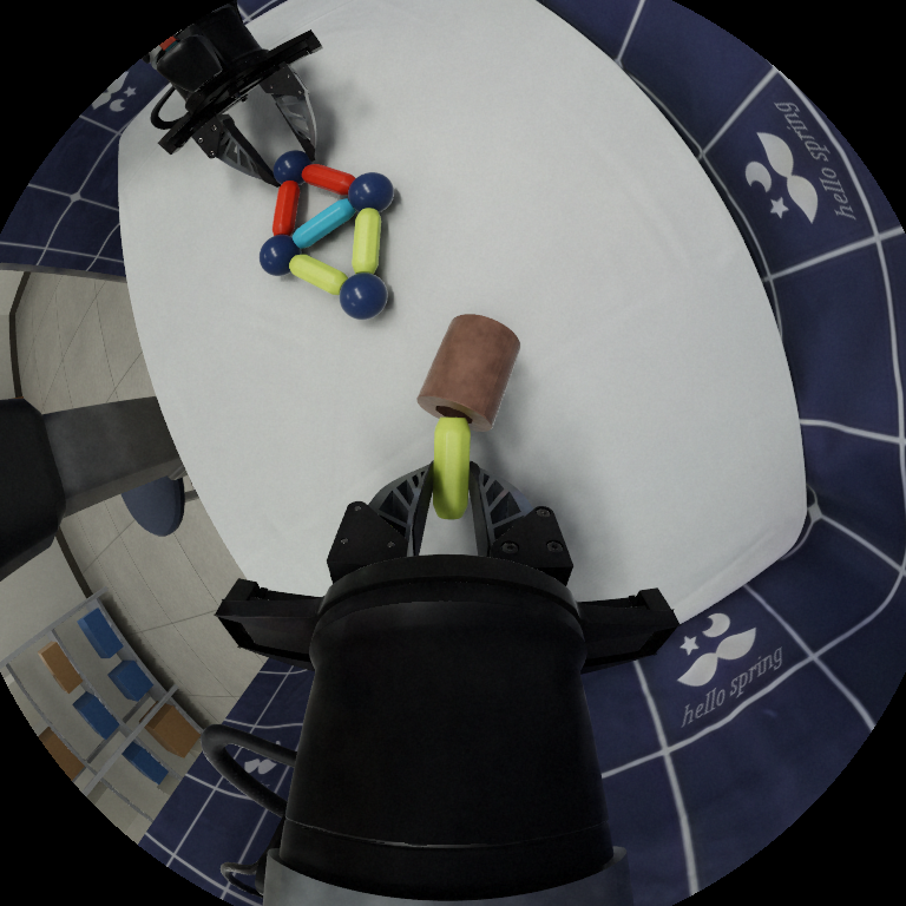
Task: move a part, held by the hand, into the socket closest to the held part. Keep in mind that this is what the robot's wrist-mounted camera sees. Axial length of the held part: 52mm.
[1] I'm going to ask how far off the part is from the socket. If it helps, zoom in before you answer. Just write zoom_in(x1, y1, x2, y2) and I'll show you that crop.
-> zoom_in(340, 360, 530, 550)
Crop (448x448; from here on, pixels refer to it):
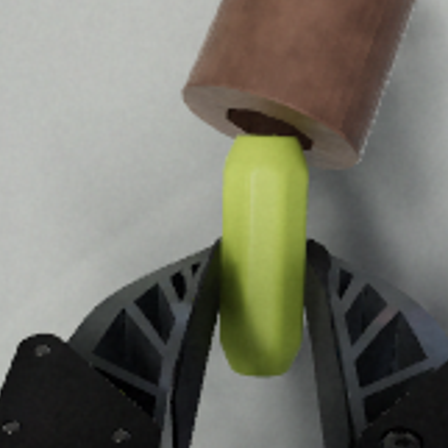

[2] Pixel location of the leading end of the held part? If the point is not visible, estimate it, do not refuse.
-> (267, 135)

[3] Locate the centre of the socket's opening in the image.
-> (269, 129)

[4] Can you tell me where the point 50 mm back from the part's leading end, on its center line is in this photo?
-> (260, 360)

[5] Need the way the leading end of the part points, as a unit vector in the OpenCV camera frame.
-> [0.03, -0.99, -0.11]

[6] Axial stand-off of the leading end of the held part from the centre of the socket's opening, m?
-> 0.0027 m

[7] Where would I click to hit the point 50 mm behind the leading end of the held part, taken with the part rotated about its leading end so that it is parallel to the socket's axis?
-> (181, 354)

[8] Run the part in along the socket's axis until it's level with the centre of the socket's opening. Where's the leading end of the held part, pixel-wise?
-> (271, 124)

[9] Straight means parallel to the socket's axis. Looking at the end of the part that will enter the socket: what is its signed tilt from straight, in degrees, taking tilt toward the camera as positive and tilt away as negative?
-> 16°

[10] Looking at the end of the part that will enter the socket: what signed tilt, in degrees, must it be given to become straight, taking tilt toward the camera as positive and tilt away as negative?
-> -16°

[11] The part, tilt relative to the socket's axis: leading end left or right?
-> Left

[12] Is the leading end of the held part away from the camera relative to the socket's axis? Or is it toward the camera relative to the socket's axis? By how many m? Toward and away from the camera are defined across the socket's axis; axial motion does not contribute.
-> Unclear from this view: somewhere between 0.0090 m toward and 0.0010 m away. I'd look again from closer, or from another side.

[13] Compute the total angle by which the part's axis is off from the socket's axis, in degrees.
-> 25°
